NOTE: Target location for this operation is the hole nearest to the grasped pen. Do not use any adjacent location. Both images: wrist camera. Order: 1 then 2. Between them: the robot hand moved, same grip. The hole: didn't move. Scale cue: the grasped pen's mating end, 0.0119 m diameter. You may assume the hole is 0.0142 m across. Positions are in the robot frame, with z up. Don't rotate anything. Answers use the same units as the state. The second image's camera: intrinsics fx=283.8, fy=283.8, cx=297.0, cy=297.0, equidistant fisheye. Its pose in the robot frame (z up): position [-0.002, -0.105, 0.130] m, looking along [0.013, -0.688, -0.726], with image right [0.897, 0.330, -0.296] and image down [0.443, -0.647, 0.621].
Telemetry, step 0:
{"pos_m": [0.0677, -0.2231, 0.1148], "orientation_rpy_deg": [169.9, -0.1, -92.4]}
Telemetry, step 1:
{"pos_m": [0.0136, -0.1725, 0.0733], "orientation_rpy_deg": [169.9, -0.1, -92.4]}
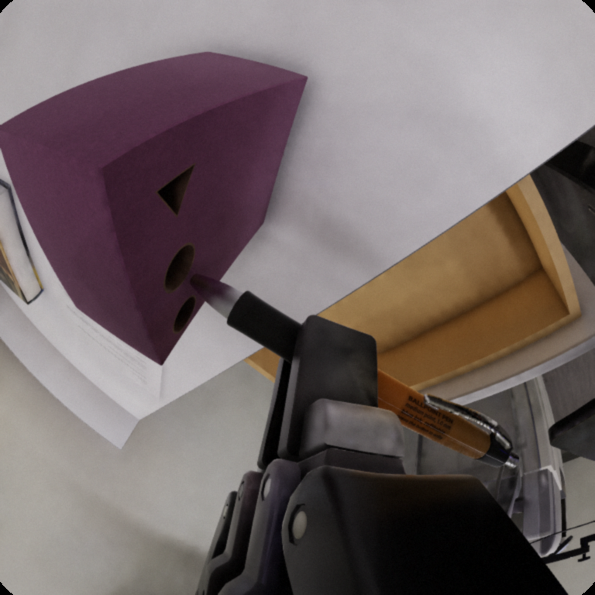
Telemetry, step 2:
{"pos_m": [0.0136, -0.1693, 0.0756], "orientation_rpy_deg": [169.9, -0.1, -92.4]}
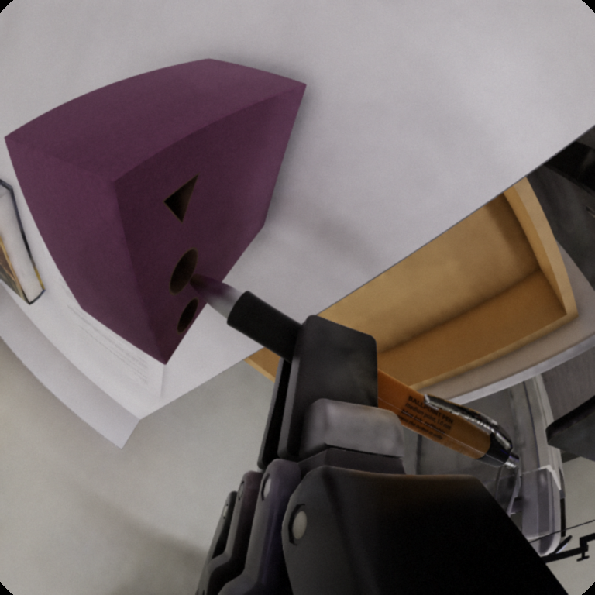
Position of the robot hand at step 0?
[0.0677, -0.2231, 0.1148]
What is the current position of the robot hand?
[0.0136, -0.1693, 0.0756]
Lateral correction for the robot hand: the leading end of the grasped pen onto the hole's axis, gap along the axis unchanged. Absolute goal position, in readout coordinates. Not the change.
[0.0136, -0.1652, 0.0783]
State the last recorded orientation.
[169.9, -0.1, -92.4]
